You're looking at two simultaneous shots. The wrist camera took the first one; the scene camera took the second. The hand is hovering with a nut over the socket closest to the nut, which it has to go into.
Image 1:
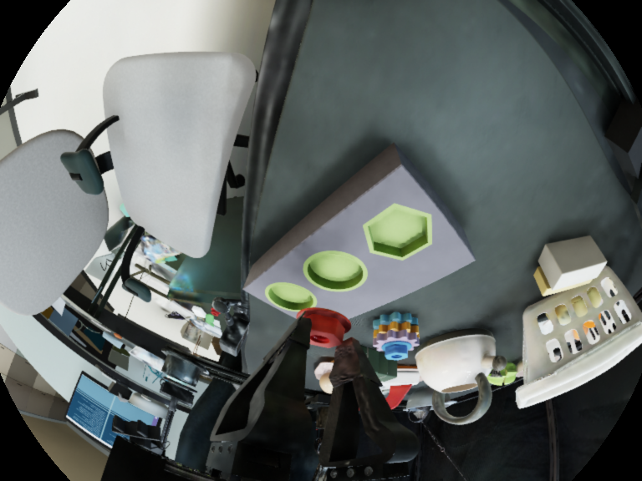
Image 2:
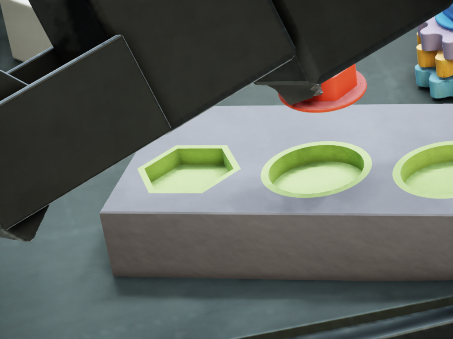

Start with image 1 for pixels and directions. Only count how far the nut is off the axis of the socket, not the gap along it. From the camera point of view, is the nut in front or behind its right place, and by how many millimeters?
Behind, 6 mm
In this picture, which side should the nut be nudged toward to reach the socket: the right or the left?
It should be nudged toward the right.
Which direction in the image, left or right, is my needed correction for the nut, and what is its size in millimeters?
Right, 3 mm
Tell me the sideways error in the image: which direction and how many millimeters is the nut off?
Left, 3 mm
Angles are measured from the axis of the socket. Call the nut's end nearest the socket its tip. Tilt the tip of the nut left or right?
Left
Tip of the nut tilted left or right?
Right
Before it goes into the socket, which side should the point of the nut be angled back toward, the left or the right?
It should be angled back toward the left.
